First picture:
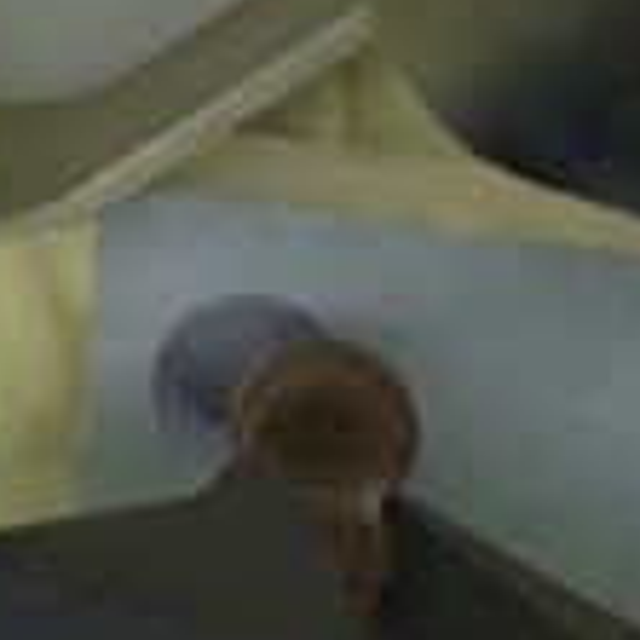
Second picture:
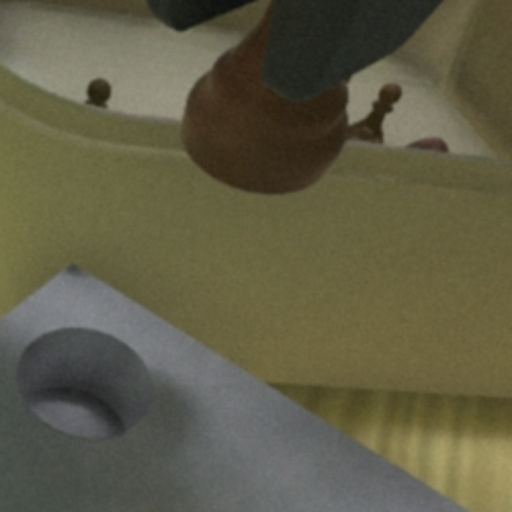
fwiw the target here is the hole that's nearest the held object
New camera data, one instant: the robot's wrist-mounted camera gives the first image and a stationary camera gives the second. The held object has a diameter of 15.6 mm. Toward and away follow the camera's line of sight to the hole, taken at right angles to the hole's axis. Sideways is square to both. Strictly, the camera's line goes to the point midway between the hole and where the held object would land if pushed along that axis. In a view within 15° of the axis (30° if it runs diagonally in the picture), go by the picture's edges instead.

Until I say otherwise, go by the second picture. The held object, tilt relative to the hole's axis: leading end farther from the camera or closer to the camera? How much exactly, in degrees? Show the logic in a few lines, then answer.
If it were straight, the held object would be seen about 65° from end-on
It's seen about 57° from end-on
Its rear end leans 65 - 57 = 8° closer to the camera, so its leading end points farther from the camera
So: farther, 8 degrees
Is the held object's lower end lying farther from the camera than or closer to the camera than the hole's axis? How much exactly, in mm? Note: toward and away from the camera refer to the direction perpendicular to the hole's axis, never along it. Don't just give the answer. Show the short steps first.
The second picture: leading end at [254, 144], hole at [85, 378]
The first picture: leading end at [325, 420], hole at [250, 388]
Let g be the gap along the axis, d the offset away from the second picture's camera, and s the offset to the right in the second picture
s ≈ 8.7 mm
In the second picture it looks 27.7 mm out along the axis: 0.65 g + 0.76 d - 0.06 s = 27.7
In the first picture it looks 2.1 mm out along the axis: 0.33 g - 0.91 d - 0.26 s = 2.1
Solving: g = 34.4 mm, d = 7.7 mm
So: farther, 7.7 mm
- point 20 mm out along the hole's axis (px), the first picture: [244, 461]
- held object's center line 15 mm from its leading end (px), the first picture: [325, 513]
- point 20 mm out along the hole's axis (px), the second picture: [119, 270]
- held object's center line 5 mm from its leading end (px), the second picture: [273, 98]
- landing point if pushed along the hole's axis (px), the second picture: [156, 363]
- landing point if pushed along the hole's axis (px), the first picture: [321, 300]
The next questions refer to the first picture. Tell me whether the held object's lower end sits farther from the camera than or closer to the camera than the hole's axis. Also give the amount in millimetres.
closer, 9.4 mm
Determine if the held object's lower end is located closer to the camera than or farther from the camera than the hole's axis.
closer
